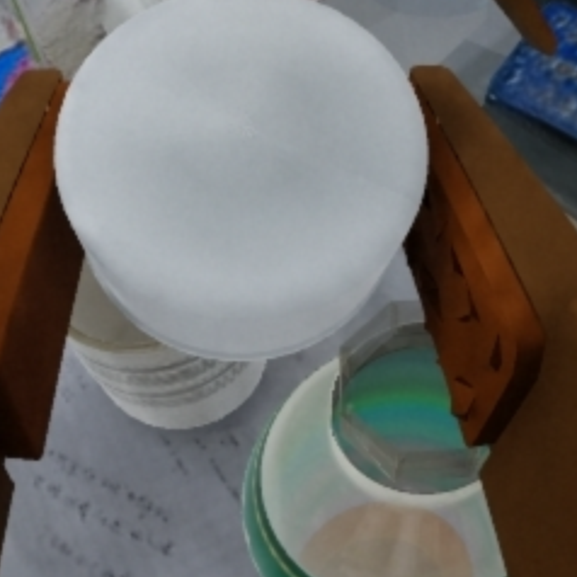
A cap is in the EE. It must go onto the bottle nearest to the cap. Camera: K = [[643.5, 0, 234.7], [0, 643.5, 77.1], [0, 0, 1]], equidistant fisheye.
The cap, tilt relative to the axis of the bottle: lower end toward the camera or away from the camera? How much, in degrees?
20° away

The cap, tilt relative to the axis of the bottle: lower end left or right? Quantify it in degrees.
10° left

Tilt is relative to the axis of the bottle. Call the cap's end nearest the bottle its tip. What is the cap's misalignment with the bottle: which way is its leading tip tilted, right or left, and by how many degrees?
Left, 10 degrees

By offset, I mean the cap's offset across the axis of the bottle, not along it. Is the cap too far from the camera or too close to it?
Too far from the camera, by 4.5 mm.

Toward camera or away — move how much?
4.5 mm toward the camera.

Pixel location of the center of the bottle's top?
[432, 374]

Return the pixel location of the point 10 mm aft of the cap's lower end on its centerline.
[240, 160]

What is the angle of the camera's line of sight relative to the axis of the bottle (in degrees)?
28

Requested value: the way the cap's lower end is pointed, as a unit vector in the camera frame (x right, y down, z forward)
[-0.01, 0.56, 0.83]

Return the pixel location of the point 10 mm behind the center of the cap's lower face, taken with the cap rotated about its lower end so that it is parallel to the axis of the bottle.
[222, 128]

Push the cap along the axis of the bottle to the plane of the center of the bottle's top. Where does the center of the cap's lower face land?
[272, 352]
